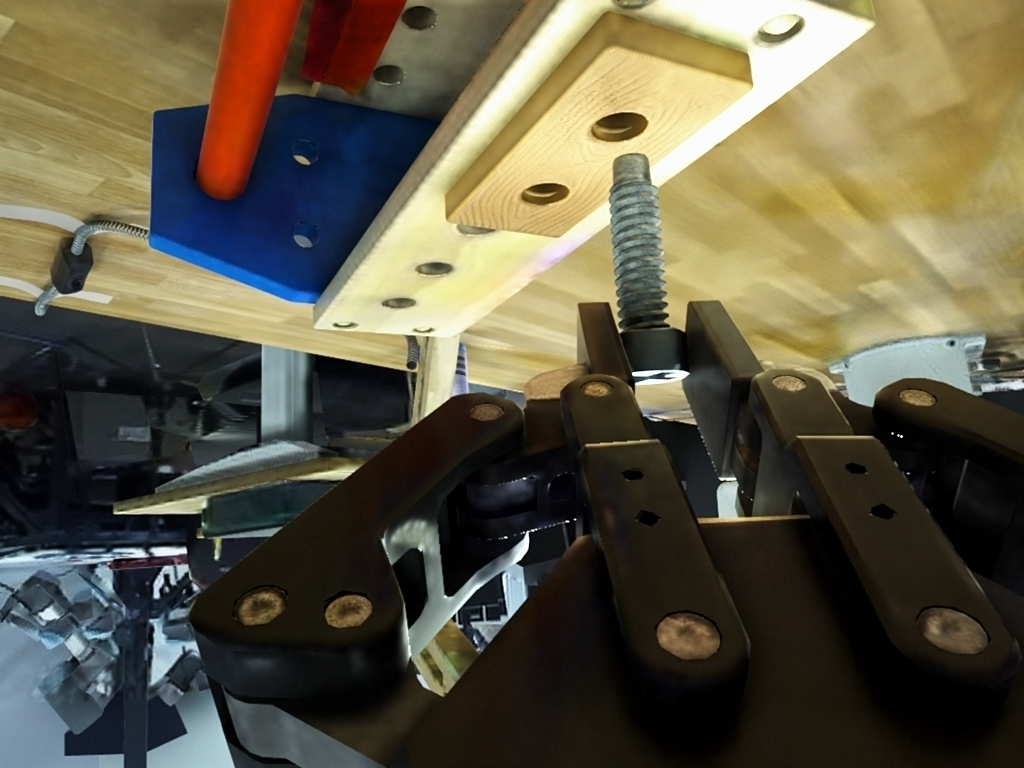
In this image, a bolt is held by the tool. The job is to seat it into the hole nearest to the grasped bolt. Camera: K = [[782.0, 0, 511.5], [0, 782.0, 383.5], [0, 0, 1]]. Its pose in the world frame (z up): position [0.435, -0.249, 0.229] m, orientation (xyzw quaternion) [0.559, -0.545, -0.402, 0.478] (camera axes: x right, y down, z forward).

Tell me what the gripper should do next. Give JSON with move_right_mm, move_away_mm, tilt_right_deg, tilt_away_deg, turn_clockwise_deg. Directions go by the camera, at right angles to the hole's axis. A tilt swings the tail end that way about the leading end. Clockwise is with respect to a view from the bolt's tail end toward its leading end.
{"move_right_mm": -1.6, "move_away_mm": 5.5, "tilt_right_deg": 2, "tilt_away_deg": -4, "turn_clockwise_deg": 0}
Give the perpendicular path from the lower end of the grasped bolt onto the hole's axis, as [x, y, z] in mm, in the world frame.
[-5.8, 0.1, 0.0]
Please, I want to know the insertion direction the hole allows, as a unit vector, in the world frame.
[0.00, 0.00, -1.00]
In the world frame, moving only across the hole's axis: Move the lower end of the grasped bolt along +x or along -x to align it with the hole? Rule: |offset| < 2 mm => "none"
-x
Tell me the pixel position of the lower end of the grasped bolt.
[630, 159]
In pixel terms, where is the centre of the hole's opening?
[619, 128]
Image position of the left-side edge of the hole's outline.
[591, 133]
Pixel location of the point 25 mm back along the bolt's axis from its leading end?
[638, 264]
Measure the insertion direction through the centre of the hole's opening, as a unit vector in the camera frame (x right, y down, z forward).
[-0.07, -0.97, 0.22]
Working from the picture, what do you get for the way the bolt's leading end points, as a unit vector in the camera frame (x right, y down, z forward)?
[-0.06, -0.99, 0.15]
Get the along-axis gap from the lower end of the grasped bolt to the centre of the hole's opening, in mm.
11.4
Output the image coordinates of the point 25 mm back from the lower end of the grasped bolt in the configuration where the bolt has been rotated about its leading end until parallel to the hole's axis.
[642, 261]
